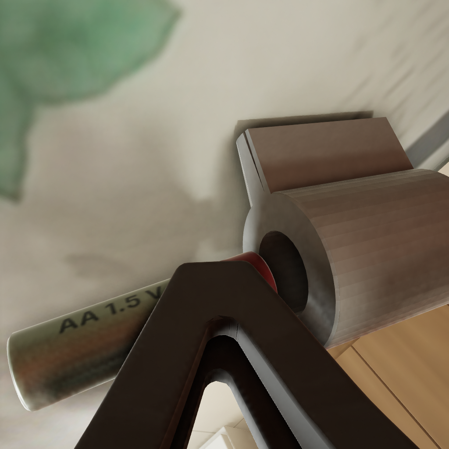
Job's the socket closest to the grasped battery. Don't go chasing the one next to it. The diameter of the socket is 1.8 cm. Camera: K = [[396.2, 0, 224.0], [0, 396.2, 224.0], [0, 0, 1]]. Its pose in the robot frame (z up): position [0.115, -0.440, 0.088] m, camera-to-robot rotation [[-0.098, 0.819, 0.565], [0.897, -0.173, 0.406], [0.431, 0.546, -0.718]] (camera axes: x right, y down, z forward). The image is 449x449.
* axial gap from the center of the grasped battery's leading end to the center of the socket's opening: 1 mm
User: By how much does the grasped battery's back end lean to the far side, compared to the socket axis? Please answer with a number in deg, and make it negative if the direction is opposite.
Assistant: 5.0
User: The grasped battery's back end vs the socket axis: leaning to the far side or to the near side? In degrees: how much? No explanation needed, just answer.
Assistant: far side, 5.0°
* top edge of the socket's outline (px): (269, 231)
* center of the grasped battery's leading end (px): (266, 279)
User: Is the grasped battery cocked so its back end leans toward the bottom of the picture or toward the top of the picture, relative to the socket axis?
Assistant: down
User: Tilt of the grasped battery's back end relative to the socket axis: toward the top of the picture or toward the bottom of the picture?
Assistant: down
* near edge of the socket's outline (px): (305, 267)
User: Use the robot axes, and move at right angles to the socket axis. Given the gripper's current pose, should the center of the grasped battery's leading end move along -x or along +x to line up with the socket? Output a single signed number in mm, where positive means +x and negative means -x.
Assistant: -4
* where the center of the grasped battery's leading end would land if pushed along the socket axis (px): (269, 278)
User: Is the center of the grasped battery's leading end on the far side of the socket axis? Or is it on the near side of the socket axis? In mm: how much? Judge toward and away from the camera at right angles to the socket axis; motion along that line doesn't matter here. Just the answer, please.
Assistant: far side, 6 mm
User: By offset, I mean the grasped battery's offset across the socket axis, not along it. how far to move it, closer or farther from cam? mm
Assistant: closer, 6 mm
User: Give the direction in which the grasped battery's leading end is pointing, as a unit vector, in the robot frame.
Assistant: [-0.13, 0.99, -0.01]
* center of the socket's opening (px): (281, 273)
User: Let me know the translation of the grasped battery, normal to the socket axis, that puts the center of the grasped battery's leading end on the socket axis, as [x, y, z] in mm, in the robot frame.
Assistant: [-4.4, 0.0, 3.5]
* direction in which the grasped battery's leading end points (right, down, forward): [0.90, -0.28, 0.34]
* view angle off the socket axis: 59.7°
